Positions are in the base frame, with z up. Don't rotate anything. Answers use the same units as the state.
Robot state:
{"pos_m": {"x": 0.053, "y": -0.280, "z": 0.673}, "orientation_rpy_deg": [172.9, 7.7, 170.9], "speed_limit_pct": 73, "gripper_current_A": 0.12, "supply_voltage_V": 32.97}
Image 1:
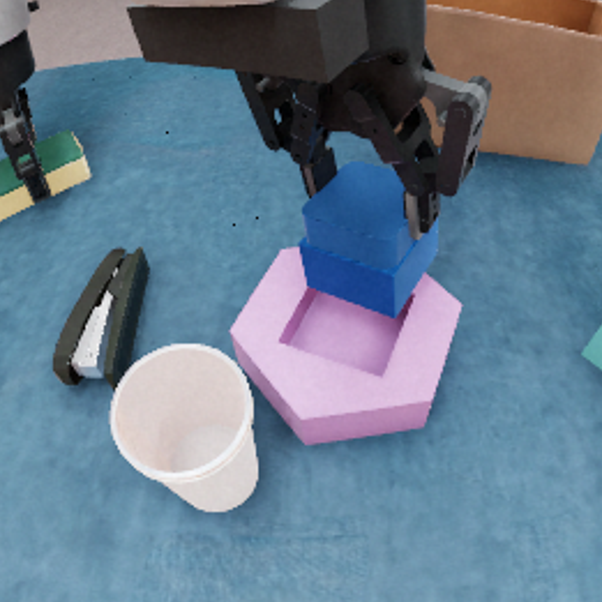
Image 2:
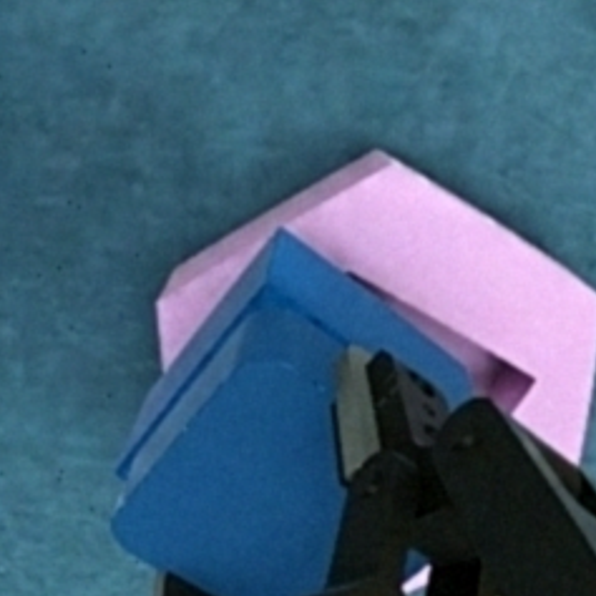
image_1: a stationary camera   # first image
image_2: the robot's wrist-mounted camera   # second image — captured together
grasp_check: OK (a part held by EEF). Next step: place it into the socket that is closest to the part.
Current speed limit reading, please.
73%
